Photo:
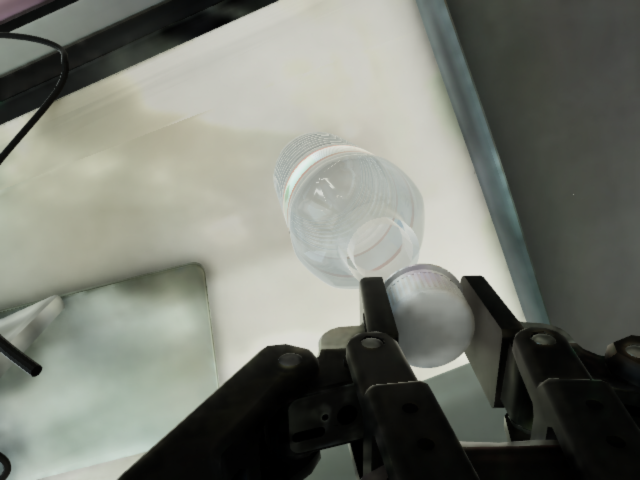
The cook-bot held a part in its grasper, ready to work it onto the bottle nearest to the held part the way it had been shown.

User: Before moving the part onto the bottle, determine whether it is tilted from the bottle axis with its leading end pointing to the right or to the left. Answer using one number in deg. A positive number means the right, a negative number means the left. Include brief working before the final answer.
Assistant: Leading end at (419, 304)
10 mm back along its center line: (426, 319)
If it were straight, that would be at (430, 317)
The difference has a component of 4.2 px to the left
At about 3.35 px/mm, that's 4.2 / 3.35 = 1.3 mm
Its back end leans asin(1.3 / 10) = 7° that way, so its leading end points to the right
Answer: 7
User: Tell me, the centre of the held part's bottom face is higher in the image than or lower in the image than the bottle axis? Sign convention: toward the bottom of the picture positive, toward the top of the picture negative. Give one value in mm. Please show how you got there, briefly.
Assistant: Leading end at (419, 304), bottle at (383, 253)
Gap along the axis ≈ 33.5 mm
Pushed straight on, it lands at (391, 269)
Its miss has a component of 16.8 px toward the bottom of the picture
Scale that way ≈ 2.64 px/mm
Offset = 16.8 / 2.64 = 6.4 mm
Answer: 6.4
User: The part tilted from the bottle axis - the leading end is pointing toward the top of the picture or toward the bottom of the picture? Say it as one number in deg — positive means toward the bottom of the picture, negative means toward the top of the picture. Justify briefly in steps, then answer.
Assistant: Leading end at (419, 304)
10 mm back along its center line: (426, 319)
If it were straight, that would be at (430, 317)
The difference has a component of 2.5 px toward the bottom of the picture
At about 3.22 px/mm, that's 2.5 / 3.22 = 0.8 mm
Its back end leans asin(0.8 / 10) = 5° that way, so its leading end points toward the top of the picture
Answer: -5
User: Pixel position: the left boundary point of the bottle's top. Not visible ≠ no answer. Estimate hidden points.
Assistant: (352, 254)
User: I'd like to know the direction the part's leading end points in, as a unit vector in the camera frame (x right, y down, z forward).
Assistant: [-0.01, -0.34, 0.94]
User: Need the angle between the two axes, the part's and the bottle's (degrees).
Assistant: 8°
